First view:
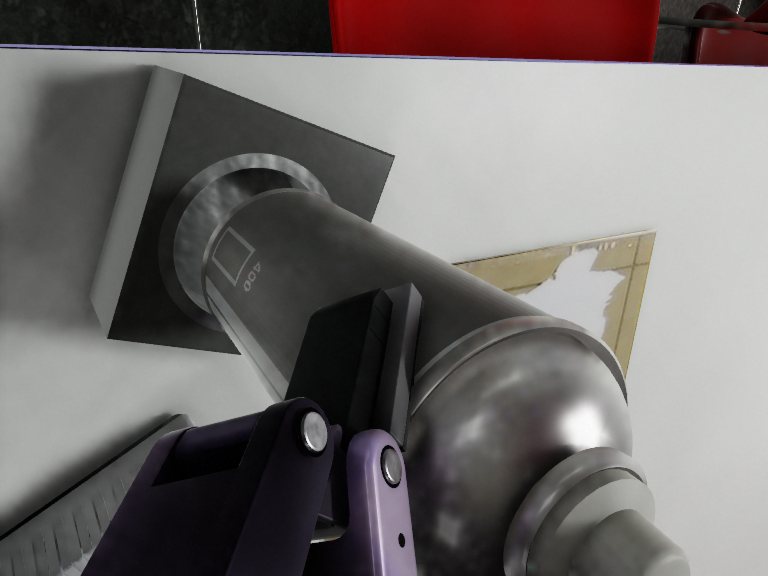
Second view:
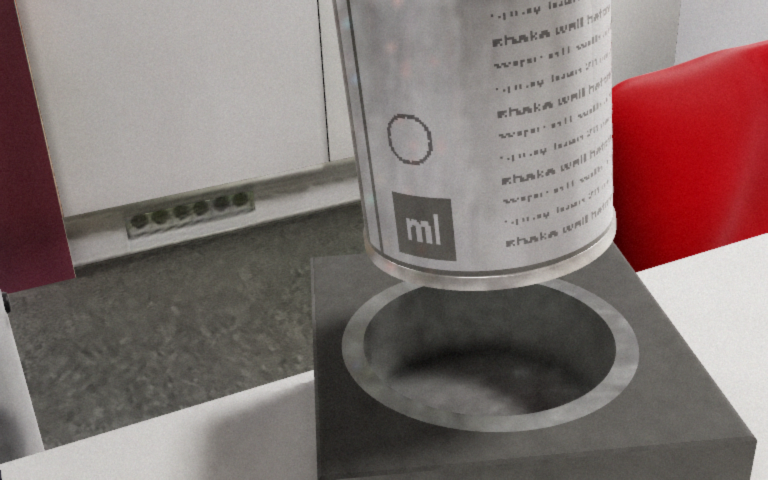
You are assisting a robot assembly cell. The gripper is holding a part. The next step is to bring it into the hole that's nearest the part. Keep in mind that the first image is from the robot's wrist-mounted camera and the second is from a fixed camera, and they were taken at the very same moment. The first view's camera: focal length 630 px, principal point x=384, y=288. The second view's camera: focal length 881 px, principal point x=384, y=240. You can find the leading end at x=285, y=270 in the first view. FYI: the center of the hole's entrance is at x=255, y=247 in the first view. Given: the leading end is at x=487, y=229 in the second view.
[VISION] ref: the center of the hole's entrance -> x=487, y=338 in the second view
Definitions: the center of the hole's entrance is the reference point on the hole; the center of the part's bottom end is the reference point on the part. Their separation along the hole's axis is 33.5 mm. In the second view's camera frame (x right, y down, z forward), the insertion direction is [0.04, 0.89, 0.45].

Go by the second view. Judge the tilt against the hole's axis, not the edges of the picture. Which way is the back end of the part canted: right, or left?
It's canted left.

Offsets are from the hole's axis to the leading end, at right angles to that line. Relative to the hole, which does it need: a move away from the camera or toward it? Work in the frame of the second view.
toward

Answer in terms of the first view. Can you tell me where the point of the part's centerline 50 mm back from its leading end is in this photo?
x=335, y=315

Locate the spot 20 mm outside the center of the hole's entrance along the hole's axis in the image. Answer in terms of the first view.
x=272, y=262

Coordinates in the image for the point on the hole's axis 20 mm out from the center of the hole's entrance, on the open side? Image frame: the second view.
x=488, y=275

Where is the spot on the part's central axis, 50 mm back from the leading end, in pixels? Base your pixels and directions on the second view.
x=473, y=41

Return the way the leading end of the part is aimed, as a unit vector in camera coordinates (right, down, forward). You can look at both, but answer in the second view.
[0.12, 0.89, 0.43]

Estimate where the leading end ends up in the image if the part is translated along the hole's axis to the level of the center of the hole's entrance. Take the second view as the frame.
x=486, y=336

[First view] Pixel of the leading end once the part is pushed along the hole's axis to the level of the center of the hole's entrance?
x=255, y=245

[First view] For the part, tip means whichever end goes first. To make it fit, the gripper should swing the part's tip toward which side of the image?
Left
